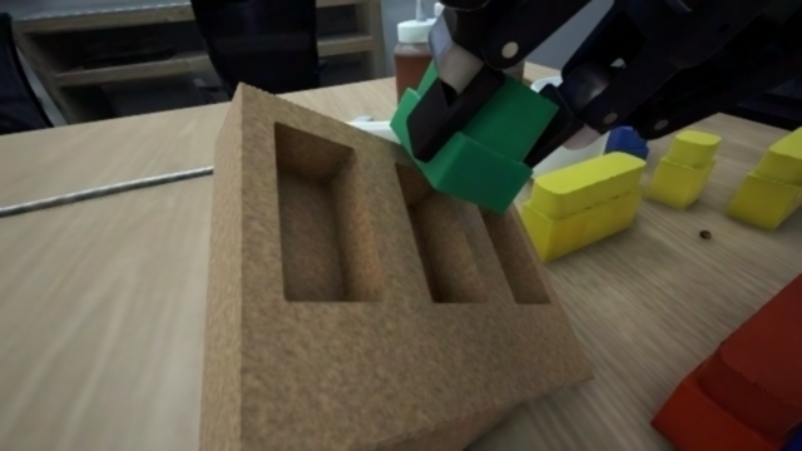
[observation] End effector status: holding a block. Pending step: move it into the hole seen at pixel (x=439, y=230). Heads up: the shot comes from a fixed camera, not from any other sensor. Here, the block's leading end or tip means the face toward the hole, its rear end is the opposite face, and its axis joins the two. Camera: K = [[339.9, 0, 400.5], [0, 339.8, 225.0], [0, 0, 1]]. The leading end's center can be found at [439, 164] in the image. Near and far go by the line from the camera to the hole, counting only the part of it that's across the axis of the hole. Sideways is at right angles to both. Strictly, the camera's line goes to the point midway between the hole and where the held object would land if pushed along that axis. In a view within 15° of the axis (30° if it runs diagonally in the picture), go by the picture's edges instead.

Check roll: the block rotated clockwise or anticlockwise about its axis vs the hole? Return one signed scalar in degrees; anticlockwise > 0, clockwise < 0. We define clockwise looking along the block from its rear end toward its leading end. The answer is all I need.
-11
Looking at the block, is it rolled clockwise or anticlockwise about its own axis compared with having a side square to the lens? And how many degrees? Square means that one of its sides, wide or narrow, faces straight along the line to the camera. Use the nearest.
31° anticlockwise
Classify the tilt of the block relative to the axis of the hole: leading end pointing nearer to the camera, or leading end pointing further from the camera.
Nearer
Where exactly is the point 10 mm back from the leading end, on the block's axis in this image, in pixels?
[451, 142]
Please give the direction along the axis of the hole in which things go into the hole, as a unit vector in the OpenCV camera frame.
[-0.60, 0.50, 0.62]
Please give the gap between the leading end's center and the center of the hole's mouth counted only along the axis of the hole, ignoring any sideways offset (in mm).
14.2
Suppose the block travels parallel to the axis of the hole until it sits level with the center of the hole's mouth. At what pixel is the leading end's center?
[417, 184]
